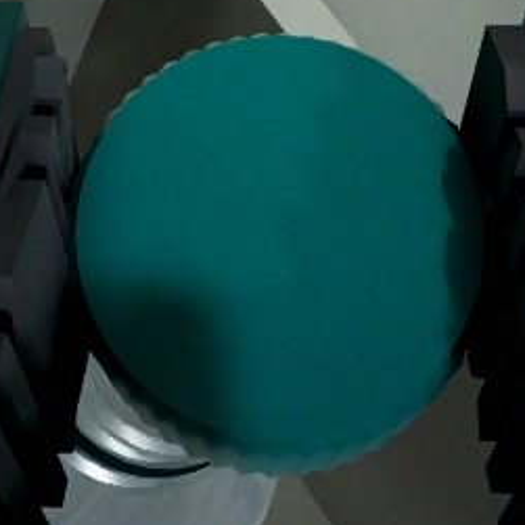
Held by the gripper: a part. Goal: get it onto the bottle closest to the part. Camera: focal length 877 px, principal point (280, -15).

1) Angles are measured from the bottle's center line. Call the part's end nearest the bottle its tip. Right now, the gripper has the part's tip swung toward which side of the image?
Right

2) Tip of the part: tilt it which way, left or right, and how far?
19° to the left

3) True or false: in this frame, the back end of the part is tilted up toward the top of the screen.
True

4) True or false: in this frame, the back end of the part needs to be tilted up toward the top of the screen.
False
